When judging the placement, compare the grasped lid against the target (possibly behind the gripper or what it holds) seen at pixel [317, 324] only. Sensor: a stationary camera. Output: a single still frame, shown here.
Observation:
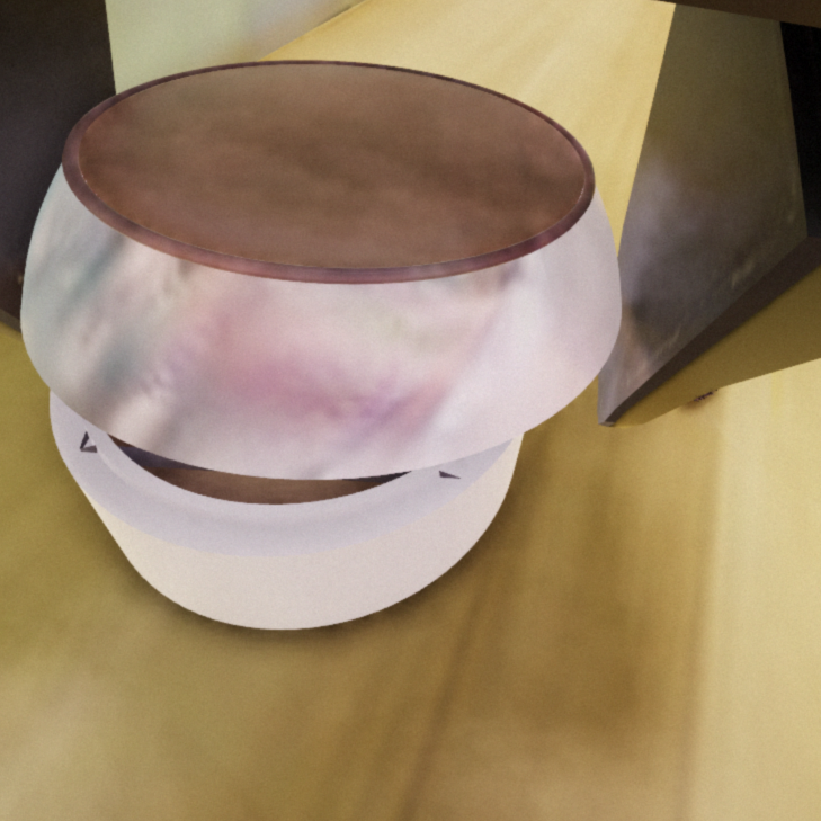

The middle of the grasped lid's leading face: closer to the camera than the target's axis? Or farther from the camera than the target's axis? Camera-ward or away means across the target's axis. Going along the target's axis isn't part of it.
closer
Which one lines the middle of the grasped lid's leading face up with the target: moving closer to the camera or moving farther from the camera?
farther
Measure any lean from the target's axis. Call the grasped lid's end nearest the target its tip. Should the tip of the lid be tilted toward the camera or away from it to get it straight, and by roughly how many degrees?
Away from the camera, 7°
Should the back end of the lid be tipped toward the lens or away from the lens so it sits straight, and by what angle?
Toward the lens, 7°
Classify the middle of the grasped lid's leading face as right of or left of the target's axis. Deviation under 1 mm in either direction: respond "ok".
right
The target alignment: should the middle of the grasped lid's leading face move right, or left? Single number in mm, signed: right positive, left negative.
-6
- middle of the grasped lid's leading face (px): [356, 257]
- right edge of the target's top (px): [517, 306]
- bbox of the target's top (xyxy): [78, 204, 520, 518]
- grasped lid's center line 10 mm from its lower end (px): [356, 193]
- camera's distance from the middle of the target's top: 11.3 cm
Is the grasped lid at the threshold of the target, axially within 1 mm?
no
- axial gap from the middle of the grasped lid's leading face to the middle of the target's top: 20 mm
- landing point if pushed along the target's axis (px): [361, 354]
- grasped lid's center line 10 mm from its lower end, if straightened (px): [353, 197]
